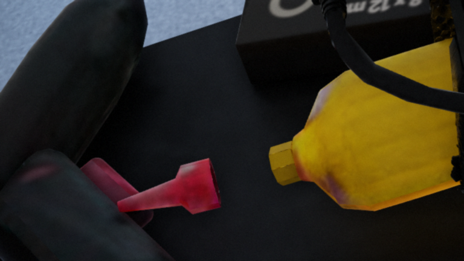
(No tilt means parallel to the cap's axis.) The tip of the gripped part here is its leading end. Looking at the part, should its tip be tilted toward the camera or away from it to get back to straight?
toward

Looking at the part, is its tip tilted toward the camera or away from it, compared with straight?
away

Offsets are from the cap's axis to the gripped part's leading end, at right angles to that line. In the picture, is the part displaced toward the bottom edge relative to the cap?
No

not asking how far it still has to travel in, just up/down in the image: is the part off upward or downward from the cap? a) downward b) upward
b

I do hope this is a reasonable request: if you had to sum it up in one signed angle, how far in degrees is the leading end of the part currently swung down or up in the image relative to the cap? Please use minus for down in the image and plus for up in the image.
-4°

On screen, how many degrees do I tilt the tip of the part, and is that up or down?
4°, up

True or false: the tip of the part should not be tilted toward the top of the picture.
False
